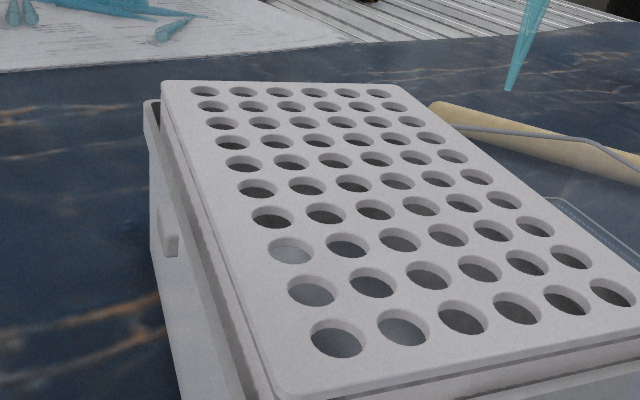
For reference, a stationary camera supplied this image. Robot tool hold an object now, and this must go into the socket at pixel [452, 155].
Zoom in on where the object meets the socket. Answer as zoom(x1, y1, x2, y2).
zoom(310, 0, 610, 300)
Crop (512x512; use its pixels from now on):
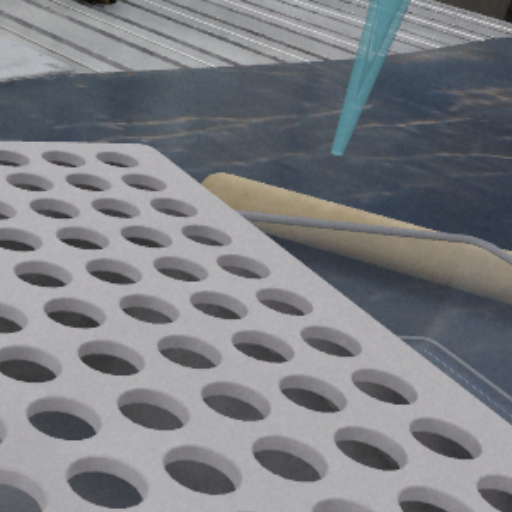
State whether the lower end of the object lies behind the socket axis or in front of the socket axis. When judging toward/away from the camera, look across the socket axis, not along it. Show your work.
Leading end at (336, 153), socket at (243, 265)
Gap along the axis ≈ 19.6 mm
Pushed straight in, it lands at (293, 285)
Its miss has a component of 5.0 px toward the viewer
Scale that way ≈ 2.72 px/mm
Offset = 5.0 / 2.72 = 1.8 mm
Answer: In front
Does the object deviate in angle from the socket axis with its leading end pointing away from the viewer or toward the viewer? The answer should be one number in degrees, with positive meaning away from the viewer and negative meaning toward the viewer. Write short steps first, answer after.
Leading end at (336, 153)
10 mm back along its center line: (362, 78)
If it were straight, that would be at (361, 78)
The difference has a component of 0.4 px toward the viewer
At about 1.63 px/mm, that's 0.4 / 1.63 = 0.2 mm
Its rear end leans asin(0.2 / 10) = 1° that way, so its leading end points away from the viewer
Answer: 1
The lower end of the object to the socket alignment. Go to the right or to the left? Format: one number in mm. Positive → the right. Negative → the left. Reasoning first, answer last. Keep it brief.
Leading end at (336, 153), socket at (243, 265)
Gap along the axis ≈ 19.6 mm
Pushed straight in, it lands at (293, 285)
Its miss has a component of 54.0 px to the right
Scale that way ≈ 7.16 px/mm
Offset = 54.0 / 7.16 = 7.5 mm
Answer: -7.5
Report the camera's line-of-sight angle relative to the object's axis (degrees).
73°
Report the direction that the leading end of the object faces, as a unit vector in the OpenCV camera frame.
[-0.15, 0.84, 0.52]
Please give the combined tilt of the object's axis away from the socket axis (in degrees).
2°
